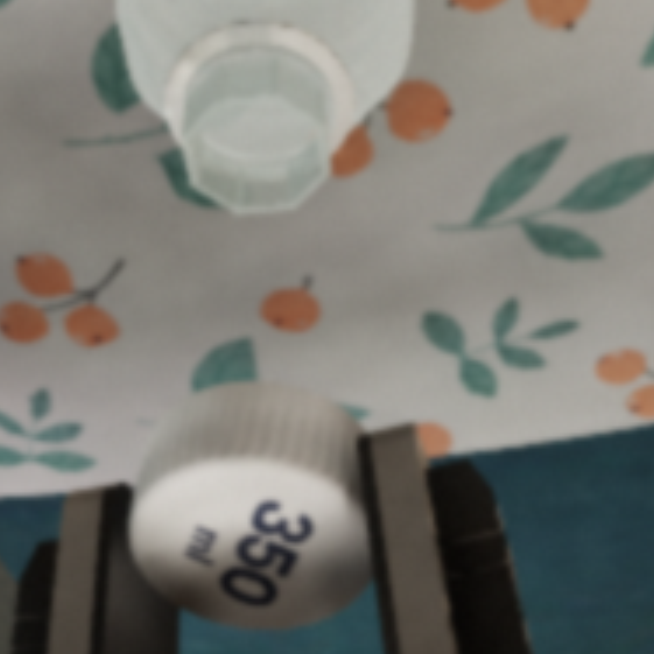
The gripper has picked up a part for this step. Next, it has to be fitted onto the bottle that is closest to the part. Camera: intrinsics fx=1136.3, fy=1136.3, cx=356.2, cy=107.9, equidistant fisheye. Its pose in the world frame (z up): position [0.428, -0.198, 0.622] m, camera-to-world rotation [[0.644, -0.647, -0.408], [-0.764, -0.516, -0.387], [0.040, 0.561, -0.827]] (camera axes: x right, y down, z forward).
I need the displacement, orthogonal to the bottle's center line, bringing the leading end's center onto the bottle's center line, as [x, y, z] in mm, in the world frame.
[4.1, 5.9, 0.0]

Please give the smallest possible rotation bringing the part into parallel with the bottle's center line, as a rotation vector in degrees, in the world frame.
[9, -6, 0]

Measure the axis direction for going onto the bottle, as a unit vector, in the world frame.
[0.00, 0.00, -1.00]

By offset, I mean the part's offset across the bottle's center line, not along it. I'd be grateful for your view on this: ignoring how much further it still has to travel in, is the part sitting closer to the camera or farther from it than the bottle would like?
farther

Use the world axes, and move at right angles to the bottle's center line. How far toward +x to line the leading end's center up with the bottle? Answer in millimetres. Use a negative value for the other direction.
4

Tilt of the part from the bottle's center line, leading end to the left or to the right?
Right

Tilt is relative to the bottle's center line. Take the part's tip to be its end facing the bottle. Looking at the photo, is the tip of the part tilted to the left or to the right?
To the right.

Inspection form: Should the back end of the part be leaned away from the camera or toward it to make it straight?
The back end should be leaned 10° away from the camera.

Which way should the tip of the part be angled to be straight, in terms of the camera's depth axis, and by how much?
Toward the camera, 10°

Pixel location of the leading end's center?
(262, 472)

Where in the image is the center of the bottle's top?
(256, 156)

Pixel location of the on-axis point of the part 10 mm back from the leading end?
(255, 528)

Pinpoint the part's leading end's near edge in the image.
(267, 380)

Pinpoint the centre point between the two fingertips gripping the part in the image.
(262, 542)

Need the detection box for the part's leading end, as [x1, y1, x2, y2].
[144, 380, 380, 551]

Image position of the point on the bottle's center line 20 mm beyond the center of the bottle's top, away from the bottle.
(252, 239)

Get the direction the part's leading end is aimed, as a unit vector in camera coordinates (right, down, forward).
[0.01, -0.41, 0.91]

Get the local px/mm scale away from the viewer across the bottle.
5.1

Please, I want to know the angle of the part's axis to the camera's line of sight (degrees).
43°

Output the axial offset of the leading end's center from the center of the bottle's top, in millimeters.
57 mm

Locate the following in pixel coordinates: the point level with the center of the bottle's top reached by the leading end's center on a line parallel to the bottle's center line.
(270, 191)

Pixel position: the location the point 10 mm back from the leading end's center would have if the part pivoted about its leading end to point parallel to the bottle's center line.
(261, 537)
